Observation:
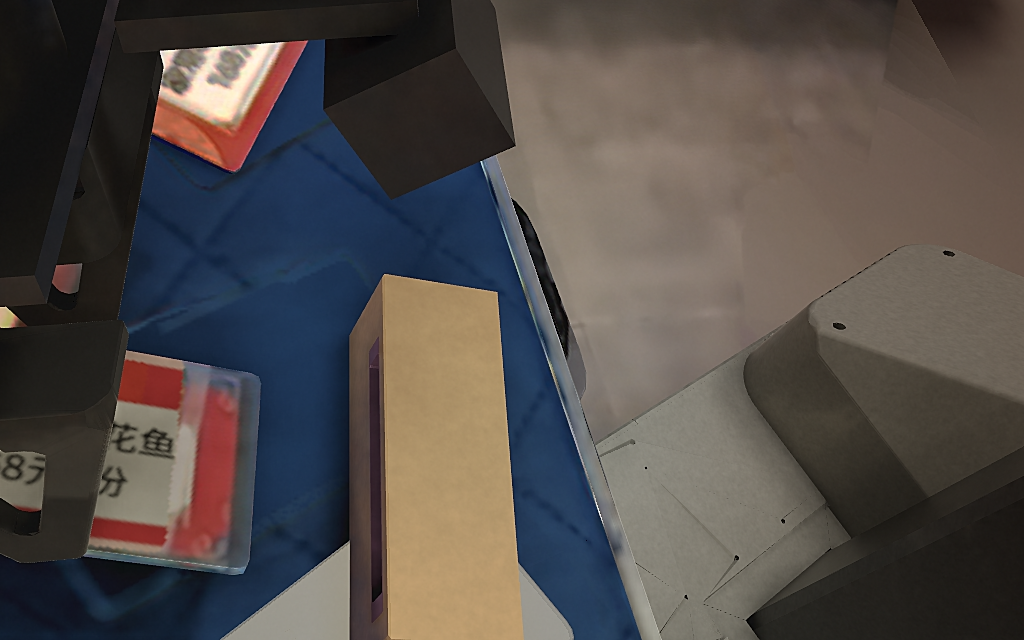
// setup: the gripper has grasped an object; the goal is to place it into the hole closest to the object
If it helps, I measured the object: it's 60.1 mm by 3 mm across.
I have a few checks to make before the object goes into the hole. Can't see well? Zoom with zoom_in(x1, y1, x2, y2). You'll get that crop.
zoom_in(80, 200, 520, 640)
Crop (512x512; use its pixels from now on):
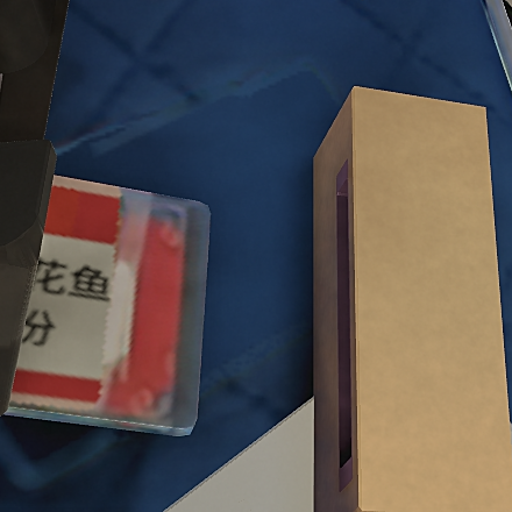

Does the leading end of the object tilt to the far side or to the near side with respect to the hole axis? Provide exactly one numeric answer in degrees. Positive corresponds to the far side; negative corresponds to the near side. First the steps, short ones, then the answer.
If it were straight, the object would be seen about 80° from end-on
It's seen about 82° from end-on
Its back end leans 82 - 80 = 2° to the far side, so its leading end points to the near side
Final answer: -2

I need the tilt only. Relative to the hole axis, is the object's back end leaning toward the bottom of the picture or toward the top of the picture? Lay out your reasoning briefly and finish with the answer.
Leading end at (203, 312)
30 mm back along its center line: (56, 289)
If it were straight, that would be at (55, 298)
The difference has a component of 8.7 px toward the top of the picture
At about 4.98 px/mm, that's 8.7 / 4.98 = 1.7 mm
Its back end leans asin(1.7 / 30) = 3° that way, so its leading end points toward the bottom of the picture
Final answer: Up

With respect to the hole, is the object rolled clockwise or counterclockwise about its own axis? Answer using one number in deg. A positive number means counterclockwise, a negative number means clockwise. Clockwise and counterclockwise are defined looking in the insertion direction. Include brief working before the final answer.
Across its leading end, its midline runs from (195, 431) to (210, 209)
Matched to the hole, that would run from (187, 446) to (217, 192)
So it's rolled about 13° counterclockwise
Final answer: 13

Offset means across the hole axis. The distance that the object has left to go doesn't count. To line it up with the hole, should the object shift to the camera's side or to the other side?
the camera's side

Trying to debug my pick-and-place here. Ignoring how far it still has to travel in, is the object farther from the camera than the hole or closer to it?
Farther

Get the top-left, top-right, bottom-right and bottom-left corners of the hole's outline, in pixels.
(347, 176), (351, 456), (339, 469), (337, 193)

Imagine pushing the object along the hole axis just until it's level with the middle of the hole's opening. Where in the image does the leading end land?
(339, 325)

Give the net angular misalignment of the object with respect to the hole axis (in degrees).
4
